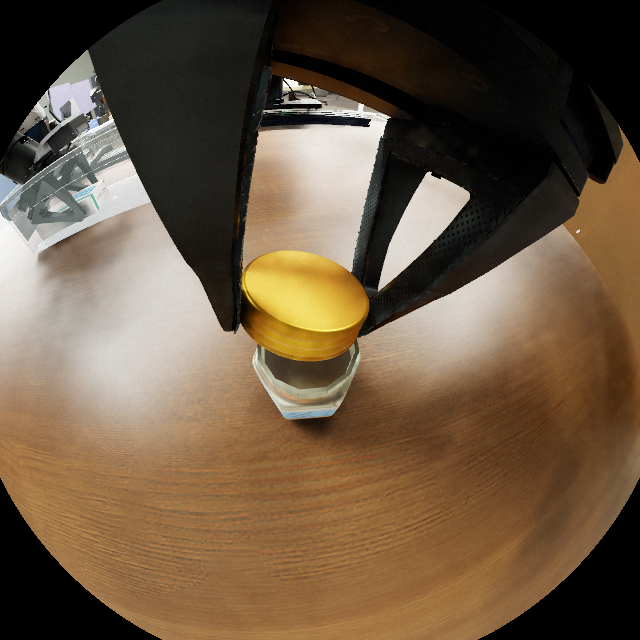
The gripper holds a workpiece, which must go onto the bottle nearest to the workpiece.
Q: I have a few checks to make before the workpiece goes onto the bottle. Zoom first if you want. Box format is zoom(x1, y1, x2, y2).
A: zoom(160, 190, 400, 430)
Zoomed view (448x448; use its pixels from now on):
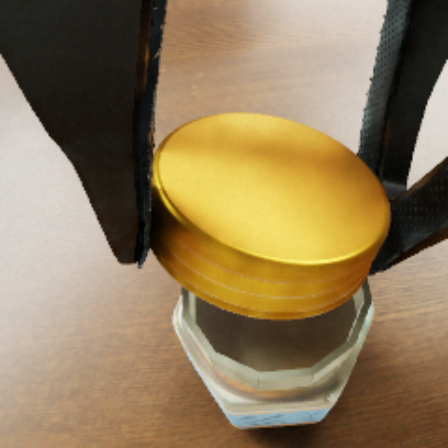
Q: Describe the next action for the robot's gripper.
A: Swing the workpiece's tail end 12° to the left and 15° nearer to the camera, pivoting on its bottom. Shift the workpiece 2.9 mm to the right and 8.3 mm nearer to the camera. Then slide it straight on.
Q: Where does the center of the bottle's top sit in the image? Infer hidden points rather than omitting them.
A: [275, 286]
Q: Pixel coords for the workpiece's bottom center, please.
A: [261, 225]
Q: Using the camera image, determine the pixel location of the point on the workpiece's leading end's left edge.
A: [146, 204]
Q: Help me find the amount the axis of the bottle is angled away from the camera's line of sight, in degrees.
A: 25°
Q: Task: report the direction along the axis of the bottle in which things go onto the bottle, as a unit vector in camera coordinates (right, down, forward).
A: [-0.07, 0.51, 0.86]
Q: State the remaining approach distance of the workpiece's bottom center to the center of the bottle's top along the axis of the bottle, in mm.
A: 7.3 mm
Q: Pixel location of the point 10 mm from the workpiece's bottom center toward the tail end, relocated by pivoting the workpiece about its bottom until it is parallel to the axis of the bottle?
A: [261, 190]
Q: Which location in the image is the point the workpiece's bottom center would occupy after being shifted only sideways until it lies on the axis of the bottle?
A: [276, 267]
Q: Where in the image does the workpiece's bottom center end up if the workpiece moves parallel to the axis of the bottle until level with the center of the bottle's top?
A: [261, 245]
